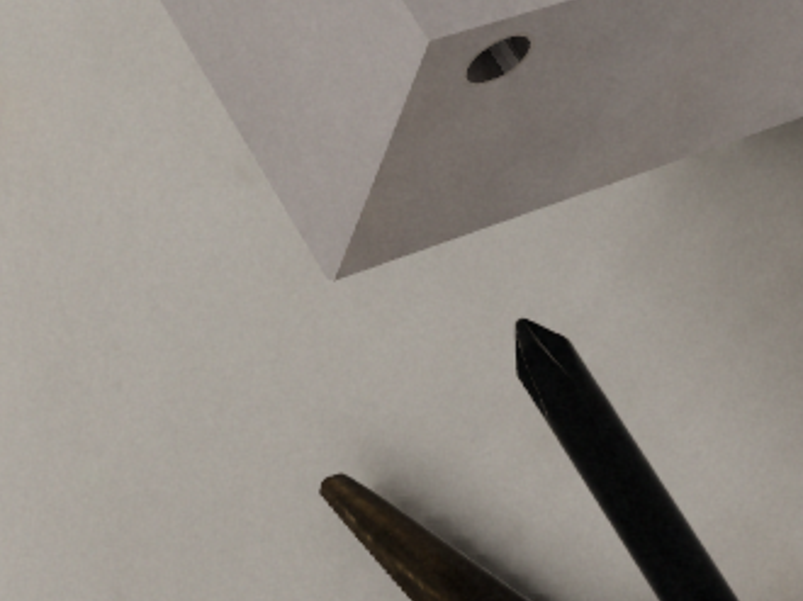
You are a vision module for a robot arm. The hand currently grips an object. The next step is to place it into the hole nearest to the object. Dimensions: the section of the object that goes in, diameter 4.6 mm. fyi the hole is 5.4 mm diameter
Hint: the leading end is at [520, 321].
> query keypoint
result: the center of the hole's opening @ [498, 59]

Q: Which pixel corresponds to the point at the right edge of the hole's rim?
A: [529, 40]

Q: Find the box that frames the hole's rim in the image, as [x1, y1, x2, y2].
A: [465, 36, 529, 83]

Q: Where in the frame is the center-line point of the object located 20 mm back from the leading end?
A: [651, 527]

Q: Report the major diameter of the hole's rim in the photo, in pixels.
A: 73 px

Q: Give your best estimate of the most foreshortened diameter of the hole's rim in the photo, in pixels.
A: 31 px

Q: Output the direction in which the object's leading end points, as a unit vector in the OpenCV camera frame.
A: [-0.50, -0.73, 0.46]

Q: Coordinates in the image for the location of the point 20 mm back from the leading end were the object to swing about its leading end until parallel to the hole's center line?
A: [661, 550]

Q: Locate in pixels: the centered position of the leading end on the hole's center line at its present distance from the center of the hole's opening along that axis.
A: [617, 247]

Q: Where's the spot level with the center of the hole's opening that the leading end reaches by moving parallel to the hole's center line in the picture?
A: [404, 135]

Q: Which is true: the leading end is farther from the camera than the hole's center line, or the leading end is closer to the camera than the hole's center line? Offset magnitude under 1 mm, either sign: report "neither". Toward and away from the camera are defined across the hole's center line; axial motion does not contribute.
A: Farther

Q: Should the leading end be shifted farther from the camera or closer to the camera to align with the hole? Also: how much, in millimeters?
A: Closer, 2.7 mm

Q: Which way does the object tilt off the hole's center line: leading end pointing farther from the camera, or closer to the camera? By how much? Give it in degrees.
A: Farther, 15°
